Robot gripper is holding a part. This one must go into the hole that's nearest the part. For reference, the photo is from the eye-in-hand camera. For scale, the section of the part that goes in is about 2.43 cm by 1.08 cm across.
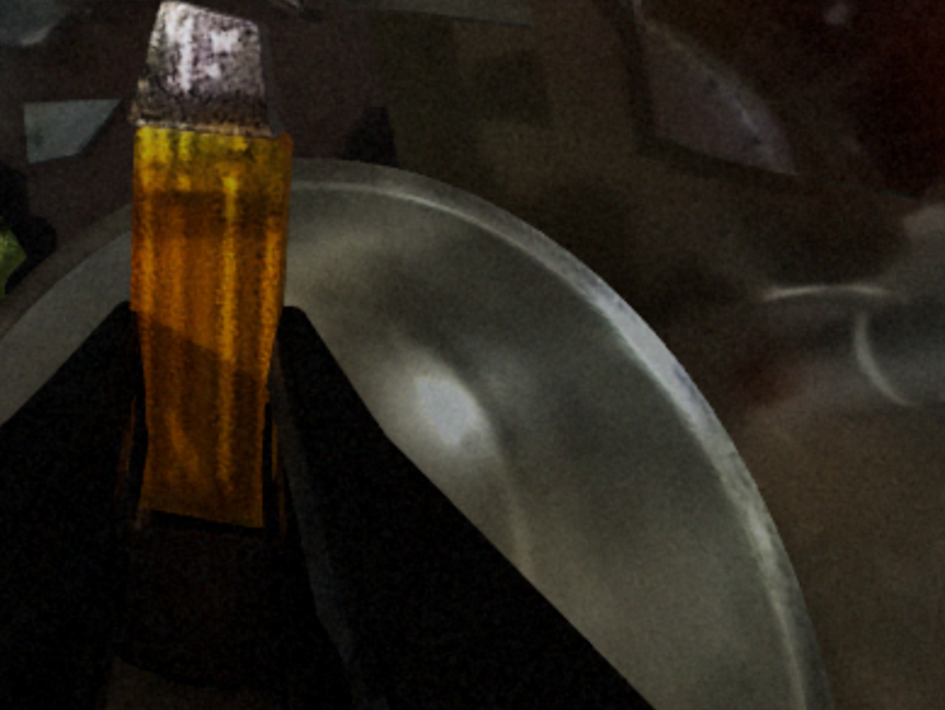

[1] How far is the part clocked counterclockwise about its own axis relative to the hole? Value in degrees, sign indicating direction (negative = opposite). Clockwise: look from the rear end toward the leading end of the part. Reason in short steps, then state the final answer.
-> Across its leading end, its midline runs from (136, 481) to (263, 510)
Matched to the hole, that would run from (134, 488) to (264, 502)
So it's rolled about 8° clockwise
=> -8
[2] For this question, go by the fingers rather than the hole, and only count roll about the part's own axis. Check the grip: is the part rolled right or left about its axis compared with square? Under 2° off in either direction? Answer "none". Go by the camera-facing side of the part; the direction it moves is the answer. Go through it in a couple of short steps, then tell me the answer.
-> Across its leading end, its midline runs from (136, 481) to (263, 510)
Square in the fingers, that would run from (133, 490) to (264, 500)
So it's rolled about 11° left
=> left
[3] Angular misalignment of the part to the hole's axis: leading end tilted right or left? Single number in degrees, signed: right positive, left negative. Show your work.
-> Leading end at (198, 495)
50 mm back along its center line: (220, 210)
If it were straight, that would be at (219, 206)
The difference has a component of 1.6 px right
At about 6.16 px/mm, that's 1.6 / 6.16 = 0.3 mm
Its rear end leans asin(0.3 / 50) = 0° that way
=> 0
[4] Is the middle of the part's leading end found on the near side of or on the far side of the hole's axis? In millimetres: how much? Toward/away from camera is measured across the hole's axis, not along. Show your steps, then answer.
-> Leading end at (198, 495), hole at (221, 503)
Gap along the axis ≈ 4.7 mm
Pushed straight in, it lands at (197, 521)
Its miss has a component of 20.2 px to the near side
Scale that way ≈ 4.42 px/mm
Offset = 20.2 / 4.42 = 4.6 mm
=> near side, 4.6 mm
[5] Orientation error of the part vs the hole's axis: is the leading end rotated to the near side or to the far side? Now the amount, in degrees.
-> far side, 3°
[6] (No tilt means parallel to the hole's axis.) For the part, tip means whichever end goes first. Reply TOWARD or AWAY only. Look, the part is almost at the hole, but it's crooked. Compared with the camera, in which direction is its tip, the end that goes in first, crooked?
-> AWAY
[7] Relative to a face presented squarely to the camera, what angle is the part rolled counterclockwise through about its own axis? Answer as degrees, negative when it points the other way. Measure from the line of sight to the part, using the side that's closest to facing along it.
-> -11
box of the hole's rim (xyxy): [140, 470, 299, 541]
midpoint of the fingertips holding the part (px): (204, 337)
